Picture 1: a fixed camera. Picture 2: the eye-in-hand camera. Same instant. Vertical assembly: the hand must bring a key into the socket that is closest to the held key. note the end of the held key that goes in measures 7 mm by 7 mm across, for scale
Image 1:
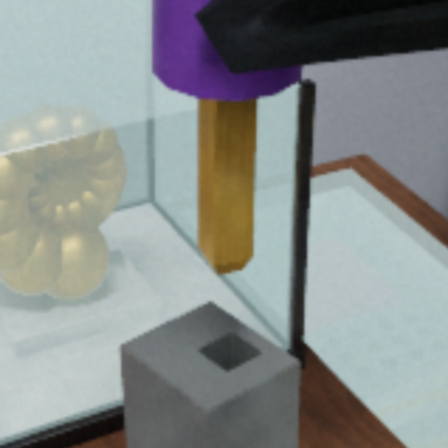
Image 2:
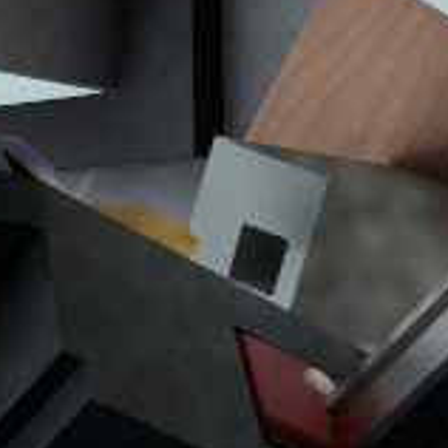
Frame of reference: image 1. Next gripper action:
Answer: Twist the key 17° counterclockwise, as seen from its rear end. Shift the key 0.7 mm right. Then push it straight in.
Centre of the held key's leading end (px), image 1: (225, 266)
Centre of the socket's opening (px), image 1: (229, 351)
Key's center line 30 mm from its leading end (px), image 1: (227, 99)
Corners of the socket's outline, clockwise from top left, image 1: (196, 350), (232, 331), (263, 353), (227, 372)
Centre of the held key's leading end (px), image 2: (182, 248)
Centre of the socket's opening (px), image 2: (257, 259)
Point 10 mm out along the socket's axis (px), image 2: (215, 256)
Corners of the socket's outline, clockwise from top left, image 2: (243, 222), (289, 240), (272, 297), (226, 278)
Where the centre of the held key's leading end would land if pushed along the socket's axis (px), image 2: (256, 254)
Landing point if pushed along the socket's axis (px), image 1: (225, 351)
